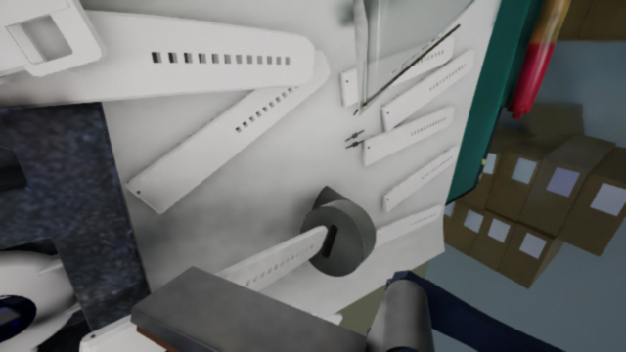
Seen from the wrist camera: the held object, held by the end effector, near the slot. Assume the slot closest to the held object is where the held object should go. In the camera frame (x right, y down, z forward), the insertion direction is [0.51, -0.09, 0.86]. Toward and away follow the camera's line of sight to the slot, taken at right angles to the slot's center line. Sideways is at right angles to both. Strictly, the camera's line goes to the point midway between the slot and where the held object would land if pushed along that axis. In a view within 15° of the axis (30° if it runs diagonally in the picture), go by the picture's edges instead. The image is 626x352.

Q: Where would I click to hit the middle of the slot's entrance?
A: [329, 241]
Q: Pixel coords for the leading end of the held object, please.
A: [323, 237]
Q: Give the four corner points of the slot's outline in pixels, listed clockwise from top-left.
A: [331, 223], [338, 227], [328, 259], [321, 255]
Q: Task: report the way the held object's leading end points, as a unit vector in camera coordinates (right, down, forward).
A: [0.52, -0.09, 0.85]
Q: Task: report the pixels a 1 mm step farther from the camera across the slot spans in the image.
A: 1.4
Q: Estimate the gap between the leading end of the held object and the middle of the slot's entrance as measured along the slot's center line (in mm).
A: 0.9 mm
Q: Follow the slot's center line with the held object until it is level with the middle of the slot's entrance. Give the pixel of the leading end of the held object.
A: [324, 236]
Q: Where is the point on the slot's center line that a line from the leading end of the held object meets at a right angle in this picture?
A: [329, 242]
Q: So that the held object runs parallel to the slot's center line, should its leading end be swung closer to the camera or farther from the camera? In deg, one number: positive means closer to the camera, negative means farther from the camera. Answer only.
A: -1
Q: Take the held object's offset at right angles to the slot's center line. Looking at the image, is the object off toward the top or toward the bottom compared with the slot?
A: It's off toward the top of the image.
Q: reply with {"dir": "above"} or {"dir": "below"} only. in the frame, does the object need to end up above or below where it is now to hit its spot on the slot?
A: {"dir": "below"}
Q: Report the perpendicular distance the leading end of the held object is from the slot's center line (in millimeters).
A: 4.4 mm
